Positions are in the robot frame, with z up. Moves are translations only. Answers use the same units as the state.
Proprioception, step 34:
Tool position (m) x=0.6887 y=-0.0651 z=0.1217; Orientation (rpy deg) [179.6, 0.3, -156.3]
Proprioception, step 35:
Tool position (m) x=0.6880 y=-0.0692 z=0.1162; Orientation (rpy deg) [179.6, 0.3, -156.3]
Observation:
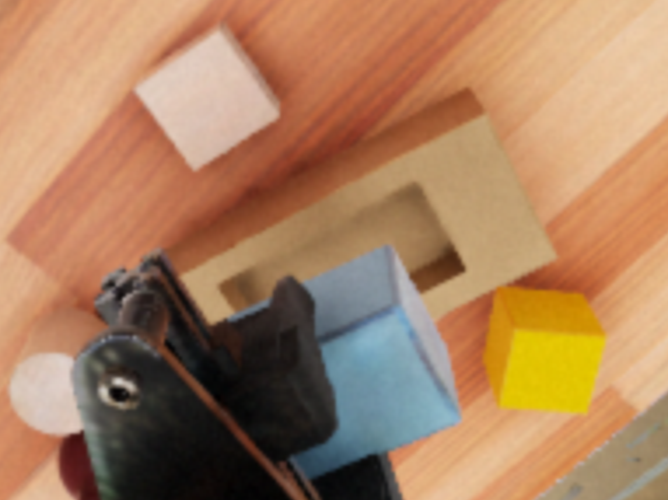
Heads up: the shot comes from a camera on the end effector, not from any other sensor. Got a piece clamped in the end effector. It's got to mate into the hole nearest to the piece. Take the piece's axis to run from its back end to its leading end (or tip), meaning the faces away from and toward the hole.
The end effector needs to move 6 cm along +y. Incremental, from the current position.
x=0.0000 y=0.0600 z=0.0000

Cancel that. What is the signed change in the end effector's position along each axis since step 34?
x=-0.0007 y=-0.0041 z=-0.0055
